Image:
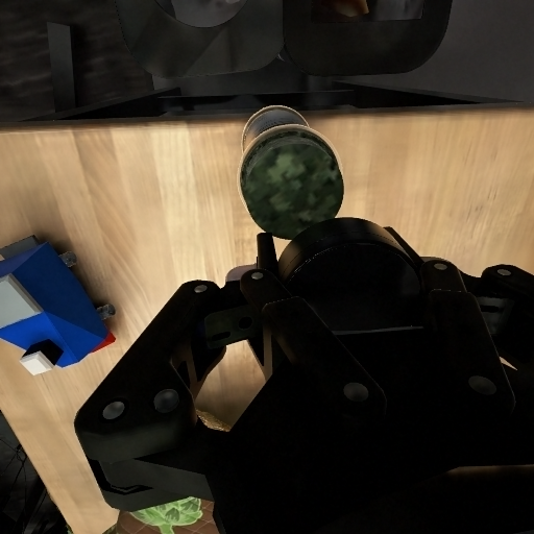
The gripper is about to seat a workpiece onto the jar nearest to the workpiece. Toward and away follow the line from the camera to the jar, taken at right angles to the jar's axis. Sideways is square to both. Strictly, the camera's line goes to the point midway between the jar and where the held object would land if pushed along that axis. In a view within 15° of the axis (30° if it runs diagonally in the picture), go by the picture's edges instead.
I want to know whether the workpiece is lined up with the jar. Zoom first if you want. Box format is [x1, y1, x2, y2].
[180, 120, 470, 410]
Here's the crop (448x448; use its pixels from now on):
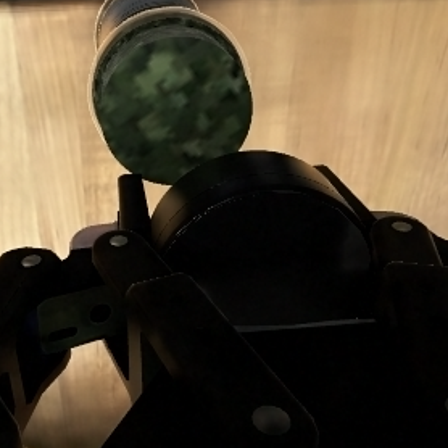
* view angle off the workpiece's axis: 33°

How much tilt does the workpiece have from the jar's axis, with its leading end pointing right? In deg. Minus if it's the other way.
0

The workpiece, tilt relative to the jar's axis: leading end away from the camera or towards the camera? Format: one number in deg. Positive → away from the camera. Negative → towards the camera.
0
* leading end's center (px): x=244, y=243

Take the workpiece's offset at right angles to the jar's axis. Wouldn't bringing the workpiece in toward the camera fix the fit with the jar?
Yes

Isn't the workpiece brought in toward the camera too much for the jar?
No
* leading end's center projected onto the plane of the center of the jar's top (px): x=224, y=195
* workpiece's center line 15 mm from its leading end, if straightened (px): x=258, y=277
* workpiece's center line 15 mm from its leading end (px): x=258, y=277

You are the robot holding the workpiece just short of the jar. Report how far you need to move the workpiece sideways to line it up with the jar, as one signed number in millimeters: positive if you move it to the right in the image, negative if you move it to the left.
-4 mm

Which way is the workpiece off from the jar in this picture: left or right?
right
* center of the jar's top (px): x=176, y=115
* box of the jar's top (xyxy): [100, 36, 252, 185]
